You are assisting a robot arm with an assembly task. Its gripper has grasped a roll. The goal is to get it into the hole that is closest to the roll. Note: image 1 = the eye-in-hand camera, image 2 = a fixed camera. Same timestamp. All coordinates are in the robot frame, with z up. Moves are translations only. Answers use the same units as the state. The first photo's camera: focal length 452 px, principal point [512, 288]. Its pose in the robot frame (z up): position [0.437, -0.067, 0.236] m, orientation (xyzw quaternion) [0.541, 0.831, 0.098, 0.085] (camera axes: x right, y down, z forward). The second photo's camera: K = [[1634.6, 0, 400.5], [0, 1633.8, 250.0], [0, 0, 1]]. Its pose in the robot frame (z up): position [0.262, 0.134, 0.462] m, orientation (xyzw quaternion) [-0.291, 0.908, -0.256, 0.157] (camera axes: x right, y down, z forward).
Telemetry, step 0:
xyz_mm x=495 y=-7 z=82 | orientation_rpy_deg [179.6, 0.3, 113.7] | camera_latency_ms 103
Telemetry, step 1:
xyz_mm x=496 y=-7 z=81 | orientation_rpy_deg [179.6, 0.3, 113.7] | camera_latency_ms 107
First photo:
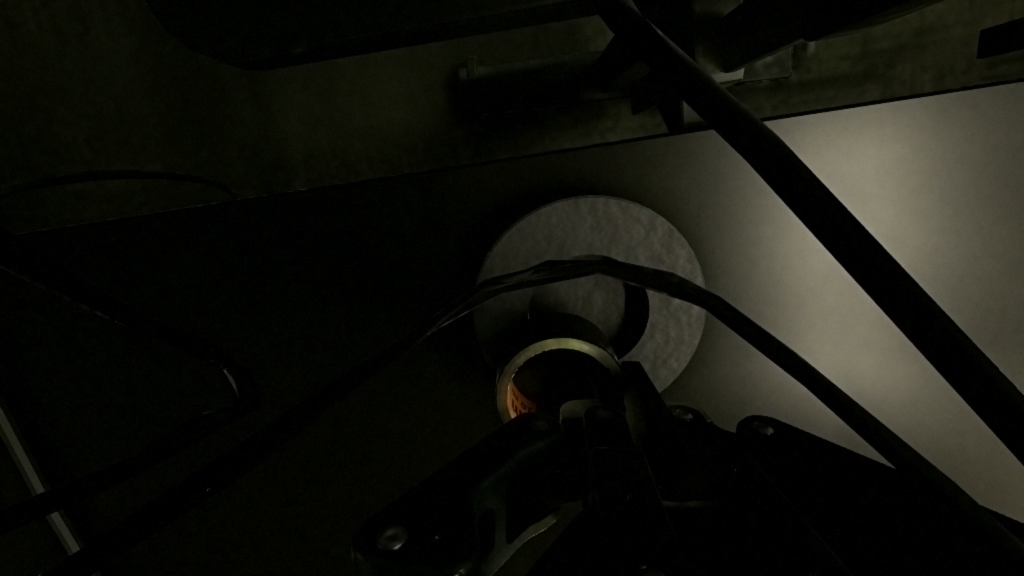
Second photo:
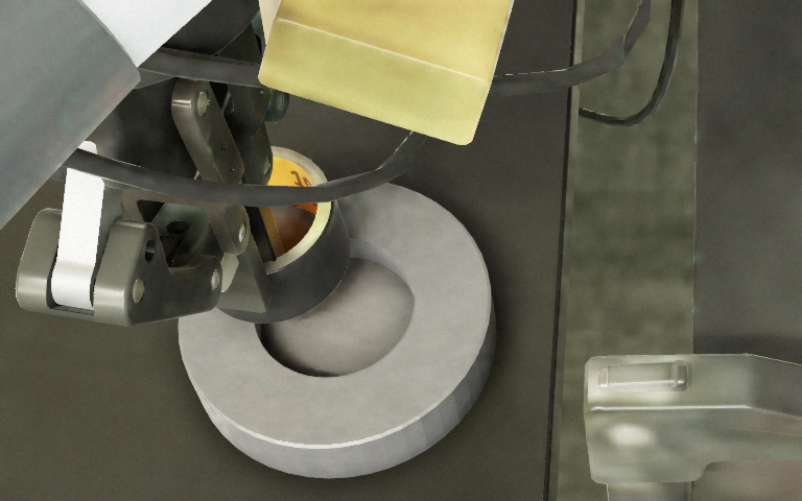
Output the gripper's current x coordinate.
496 mm

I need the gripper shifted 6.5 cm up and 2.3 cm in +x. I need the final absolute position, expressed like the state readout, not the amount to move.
x=519 y=-7 z=146
